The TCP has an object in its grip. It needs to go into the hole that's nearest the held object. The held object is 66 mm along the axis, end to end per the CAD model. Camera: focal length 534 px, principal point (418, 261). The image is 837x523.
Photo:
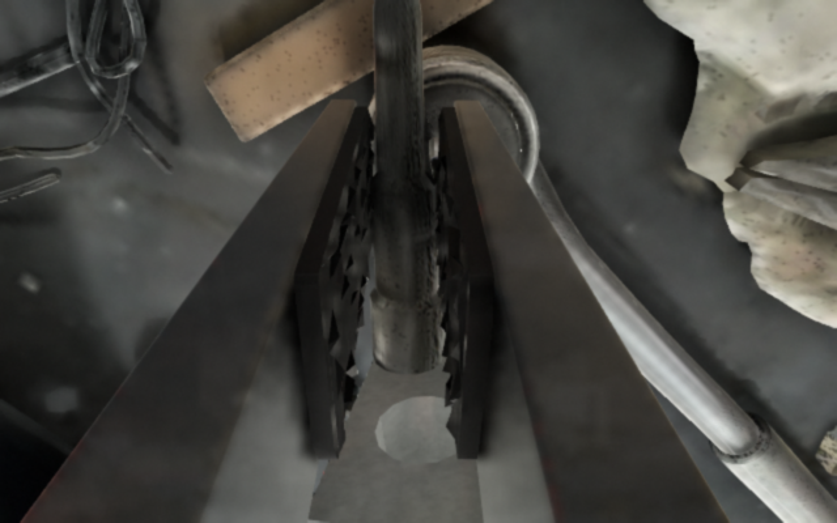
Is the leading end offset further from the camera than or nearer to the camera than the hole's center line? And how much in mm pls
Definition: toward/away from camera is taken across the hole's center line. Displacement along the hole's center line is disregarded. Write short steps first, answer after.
Leading end at (408, 354), hole at (423, 427)
Gap along the axis ≈ 14.2 mm
Pushed straight in, it lands at (415, 409)
Its miss has a component of 18.5 px further from the camera
Scale that way ≈ 3.57 px/mm
Offset = 18.5 / 3.57 = 5.2 mm
Answer: further, 5.2 mm
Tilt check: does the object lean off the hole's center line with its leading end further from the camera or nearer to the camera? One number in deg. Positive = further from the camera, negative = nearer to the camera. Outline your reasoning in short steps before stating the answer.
Leading end at (408, 354)
50 mm back along its center line: (399, 84)
If it were straight, that would be at (375, 85)
The difference has a component of 0.6 px nearer to the camera
At about 1.07 px/mm, that's 0.6 / 1.07 = 0.6 mm
Its tail end leans asin(0.6 / 50) = 1° that way, so its leading end points further from the camera
Answer: 1
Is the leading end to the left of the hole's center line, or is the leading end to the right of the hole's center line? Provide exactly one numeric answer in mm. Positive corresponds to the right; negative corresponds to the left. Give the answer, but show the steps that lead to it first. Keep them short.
Leading end at (408, 354), hole at (423, 427)
Gap along the axis ≈ 14.2 mm
Pushed straight in, it lands at (415, 409)
Its miss has a component of 6.6 px to the left
Scale that way ≈ 4.99 px/mm
Offset = 6.6 / 4.99 = 1.3 mm
Answer: -1.3
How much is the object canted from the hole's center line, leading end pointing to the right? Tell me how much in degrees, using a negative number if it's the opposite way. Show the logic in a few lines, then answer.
Leading end at (408, 354)
50 mm back along its center line: (399, 84)
If it were straight, that would be at (375, 85)
The difference has a component of 24.1 px to the right
At about 6.68 px/mm, that's 24.1 / 6.68 = 3.6 mm
Its tail end leans asin(3.6 / 50) = 4° that way, so its leading end points to the left
Answer: -4
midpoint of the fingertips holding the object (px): (405, 170)
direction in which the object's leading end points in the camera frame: [0.02, 0.89, 0.46]
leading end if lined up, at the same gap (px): (417, 370)
